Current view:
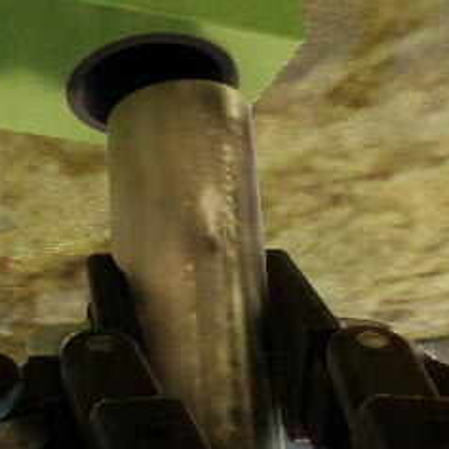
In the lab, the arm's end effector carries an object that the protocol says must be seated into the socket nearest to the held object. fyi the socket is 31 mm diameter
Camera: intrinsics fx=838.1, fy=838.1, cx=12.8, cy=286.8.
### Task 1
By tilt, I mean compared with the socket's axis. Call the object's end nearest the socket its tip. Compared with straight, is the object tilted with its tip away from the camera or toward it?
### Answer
It's tilted with its tip toward the camera.

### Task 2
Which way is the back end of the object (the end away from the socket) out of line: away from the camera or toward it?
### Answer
Away from the camera

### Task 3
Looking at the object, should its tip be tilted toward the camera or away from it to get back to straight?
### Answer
away

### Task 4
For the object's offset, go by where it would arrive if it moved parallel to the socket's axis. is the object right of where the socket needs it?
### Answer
yes
